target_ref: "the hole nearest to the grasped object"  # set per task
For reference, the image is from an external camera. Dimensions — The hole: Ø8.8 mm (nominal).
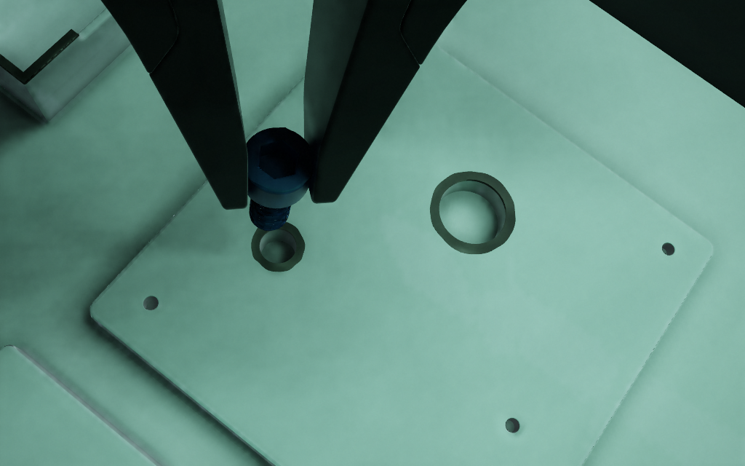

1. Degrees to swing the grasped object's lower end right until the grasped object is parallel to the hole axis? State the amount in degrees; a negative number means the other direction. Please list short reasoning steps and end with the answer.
Lower end at [268, 213]
20 mm back along its center line: [275, 176]
If it were straight, that would be at [267, 175]
The difference has a component of 8.2 px right
At about 5.64 px/mm, that's 8.2 / 5.64 = 1.5 mm
Its top leans asin(1.5 / 20) = 4° that way, so its lower end points left
So: 4

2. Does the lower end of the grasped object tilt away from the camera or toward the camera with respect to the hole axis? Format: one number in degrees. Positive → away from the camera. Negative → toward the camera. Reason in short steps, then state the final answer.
If it were straight, the grasped object would be seen about 20° from end-on
It's seen about 19° from end-on
Its top leans 20 - 19 = 1° toward the camera, so its lower end points away from the camera
So: 1

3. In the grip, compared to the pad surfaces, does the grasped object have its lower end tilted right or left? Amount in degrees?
0°

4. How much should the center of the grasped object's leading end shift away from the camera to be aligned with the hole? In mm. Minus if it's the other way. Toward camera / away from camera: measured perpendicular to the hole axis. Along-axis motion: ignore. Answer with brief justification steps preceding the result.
Lower end at [268, 213], hole at [278, 245]
Gap along the axis ≈ 28.4 mm
Pushed straight in, it lands at [270, 253]
Its miss has a component of 8.1 px toward the camera
Scale that way ≈ 4.01 px/mm
Offset = 8.1 / 4.01 = 2.0 mm
So: 2.0
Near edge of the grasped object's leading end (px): [269, 232]
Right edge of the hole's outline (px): [296, 245]
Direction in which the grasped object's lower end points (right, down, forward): [-0.18, 0.30, 0.93]
